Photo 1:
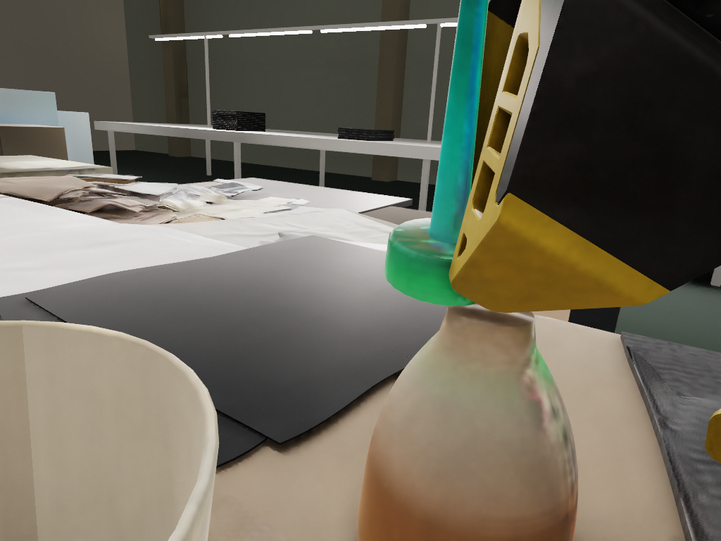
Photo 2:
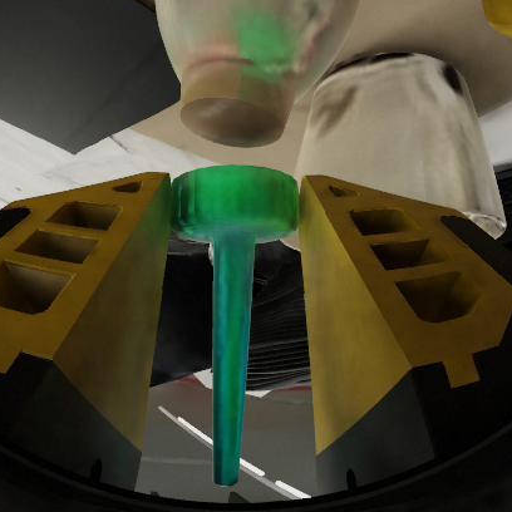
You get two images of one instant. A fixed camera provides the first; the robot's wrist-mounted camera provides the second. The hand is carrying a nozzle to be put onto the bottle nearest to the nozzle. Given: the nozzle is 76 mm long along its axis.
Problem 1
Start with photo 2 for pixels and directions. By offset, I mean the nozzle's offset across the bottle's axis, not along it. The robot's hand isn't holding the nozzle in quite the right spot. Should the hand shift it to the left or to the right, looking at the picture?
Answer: It should shift it to the left.

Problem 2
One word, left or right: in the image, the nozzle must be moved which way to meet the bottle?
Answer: left

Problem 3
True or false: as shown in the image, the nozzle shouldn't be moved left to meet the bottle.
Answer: False

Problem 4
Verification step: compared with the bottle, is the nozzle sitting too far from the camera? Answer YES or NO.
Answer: YES

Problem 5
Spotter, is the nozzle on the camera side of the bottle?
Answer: No

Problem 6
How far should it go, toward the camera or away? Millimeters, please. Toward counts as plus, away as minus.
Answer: +15.1 mm

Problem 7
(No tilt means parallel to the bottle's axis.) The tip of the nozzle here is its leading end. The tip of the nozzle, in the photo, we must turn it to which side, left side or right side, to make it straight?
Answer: right

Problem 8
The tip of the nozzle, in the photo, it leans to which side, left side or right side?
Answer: left

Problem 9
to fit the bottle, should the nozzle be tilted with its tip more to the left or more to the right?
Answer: right
